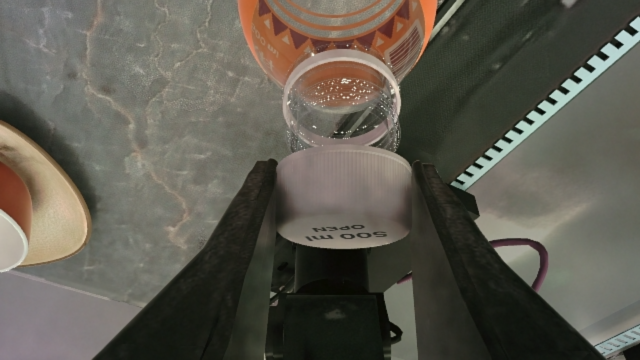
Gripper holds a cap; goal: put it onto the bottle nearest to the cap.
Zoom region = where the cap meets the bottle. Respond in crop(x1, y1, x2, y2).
crop(250, 70, 450, 270)
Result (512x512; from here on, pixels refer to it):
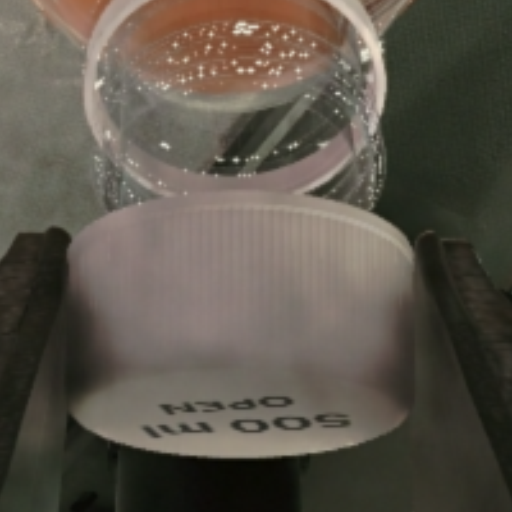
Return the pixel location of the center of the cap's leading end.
[238, 263]
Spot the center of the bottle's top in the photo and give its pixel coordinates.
[235, 187]
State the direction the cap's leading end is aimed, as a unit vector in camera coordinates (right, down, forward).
[0.01, -0.93, 0.37]
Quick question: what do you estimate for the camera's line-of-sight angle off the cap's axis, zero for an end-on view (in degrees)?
68
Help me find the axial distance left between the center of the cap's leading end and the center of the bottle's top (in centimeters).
0.82
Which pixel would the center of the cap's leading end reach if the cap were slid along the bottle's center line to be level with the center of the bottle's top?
[236, 200]
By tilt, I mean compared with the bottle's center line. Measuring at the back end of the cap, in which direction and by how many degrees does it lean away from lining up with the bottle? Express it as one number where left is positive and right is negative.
+2°
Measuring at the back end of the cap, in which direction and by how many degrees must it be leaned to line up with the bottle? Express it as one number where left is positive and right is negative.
-2°
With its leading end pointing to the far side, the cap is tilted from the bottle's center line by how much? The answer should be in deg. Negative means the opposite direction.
-22
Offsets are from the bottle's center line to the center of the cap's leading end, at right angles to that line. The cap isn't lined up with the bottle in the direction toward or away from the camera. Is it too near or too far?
Too far
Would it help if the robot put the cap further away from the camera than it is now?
No
